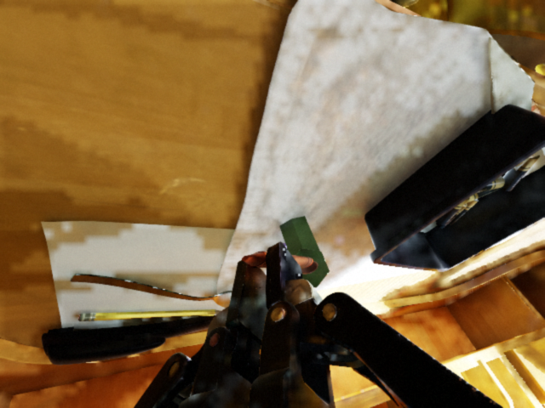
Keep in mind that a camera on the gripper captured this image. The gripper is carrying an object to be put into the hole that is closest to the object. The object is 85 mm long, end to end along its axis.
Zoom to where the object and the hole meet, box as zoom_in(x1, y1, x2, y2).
zoom_in(260, 210, 360, 310)
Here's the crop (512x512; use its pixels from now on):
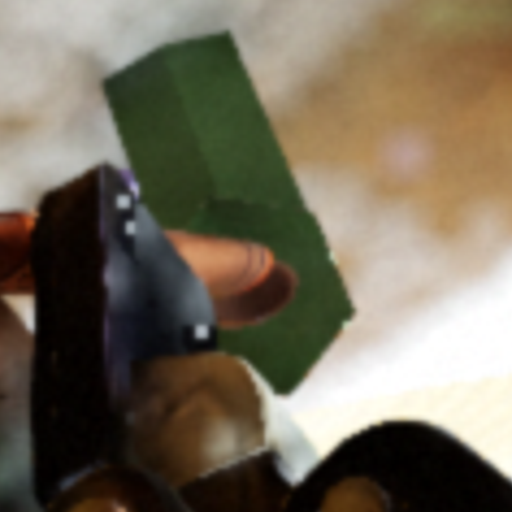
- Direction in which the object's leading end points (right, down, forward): [0.43, 0.22, 0.87]
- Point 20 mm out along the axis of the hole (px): (242, 296)
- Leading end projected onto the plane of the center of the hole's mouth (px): (236, 269)

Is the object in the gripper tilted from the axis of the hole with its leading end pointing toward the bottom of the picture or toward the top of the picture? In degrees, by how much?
Down, 1 degree

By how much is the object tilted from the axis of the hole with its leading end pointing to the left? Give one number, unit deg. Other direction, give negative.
-16

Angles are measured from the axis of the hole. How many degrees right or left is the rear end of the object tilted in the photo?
16° left.
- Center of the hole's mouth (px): (249, 294)
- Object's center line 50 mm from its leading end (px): (90, 259)
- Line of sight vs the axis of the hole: 2 degrees
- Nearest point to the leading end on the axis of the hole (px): (248, 294)
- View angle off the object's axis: 19 degrees

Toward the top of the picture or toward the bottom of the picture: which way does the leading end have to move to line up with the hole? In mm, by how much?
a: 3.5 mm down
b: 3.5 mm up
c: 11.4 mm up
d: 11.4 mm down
a

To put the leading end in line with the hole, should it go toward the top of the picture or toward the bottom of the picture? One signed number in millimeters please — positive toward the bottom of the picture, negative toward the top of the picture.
+3.5
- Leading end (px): (236, 269)

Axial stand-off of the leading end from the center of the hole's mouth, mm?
Unclear when looking along the axis: roughly 0 to 16 mm. A look from the side would help.
